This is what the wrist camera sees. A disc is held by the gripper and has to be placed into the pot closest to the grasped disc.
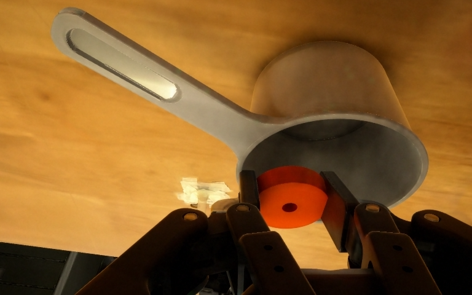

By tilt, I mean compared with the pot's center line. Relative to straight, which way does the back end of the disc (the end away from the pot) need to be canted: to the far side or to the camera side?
Far side
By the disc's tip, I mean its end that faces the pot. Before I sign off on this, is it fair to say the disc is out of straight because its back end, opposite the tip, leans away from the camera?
No
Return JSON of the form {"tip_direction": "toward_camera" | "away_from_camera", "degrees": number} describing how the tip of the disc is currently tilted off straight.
{"tip_direction": "away_from_camera", "degrees": 4}
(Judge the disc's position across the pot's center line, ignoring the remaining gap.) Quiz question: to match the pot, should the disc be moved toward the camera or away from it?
Toward it
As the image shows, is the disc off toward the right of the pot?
No
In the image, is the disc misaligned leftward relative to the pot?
Yes
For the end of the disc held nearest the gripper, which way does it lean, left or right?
right
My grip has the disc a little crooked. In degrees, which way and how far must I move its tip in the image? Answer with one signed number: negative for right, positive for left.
-6°
